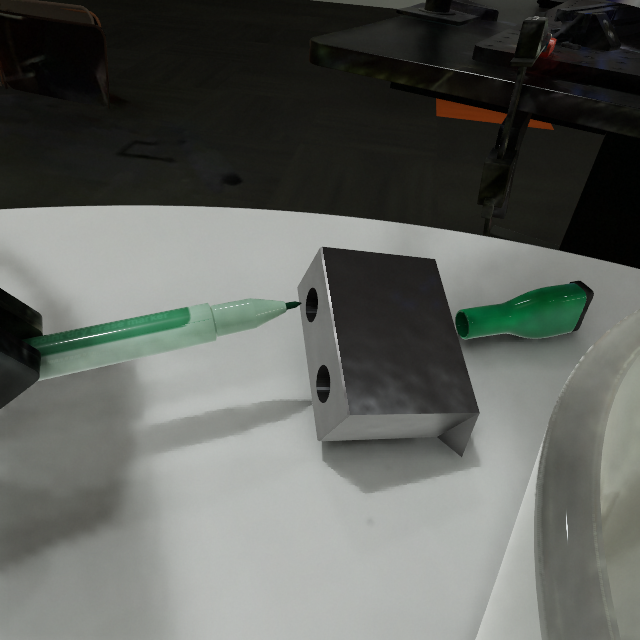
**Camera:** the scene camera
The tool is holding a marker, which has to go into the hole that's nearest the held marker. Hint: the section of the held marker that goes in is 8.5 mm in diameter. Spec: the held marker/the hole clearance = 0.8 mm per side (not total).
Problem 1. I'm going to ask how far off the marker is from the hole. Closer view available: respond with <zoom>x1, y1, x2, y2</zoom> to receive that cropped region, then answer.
<zoom>130, 190, 340, 400</zoom>
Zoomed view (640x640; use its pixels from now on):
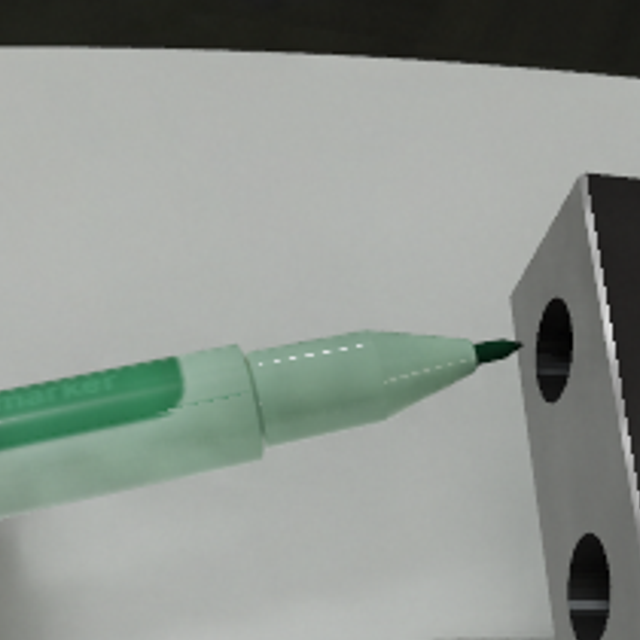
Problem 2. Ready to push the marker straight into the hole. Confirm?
No. Tilt the marker's back end 15° toward the top of the picture and 3° to the near side, pivoting on its leading end. Move the marker 0.005 m to the far side. Then slide it straight in.
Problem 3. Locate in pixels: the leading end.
(525, 344)
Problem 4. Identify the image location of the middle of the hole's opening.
(553, 350)
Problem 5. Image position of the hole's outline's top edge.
(557, 296)
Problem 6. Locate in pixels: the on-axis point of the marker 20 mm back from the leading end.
(306, 390)
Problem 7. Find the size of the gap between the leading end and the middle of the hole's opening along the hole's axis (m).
0.004
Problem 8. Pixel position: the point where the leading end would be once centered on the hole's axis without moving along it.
(509, 347)
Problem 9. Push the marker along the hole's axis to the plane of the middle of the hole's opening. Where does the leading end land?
(571, 347)
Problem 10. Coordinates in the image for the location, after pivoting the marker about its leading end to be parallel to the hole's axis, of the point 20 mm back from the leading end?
(304, 329)
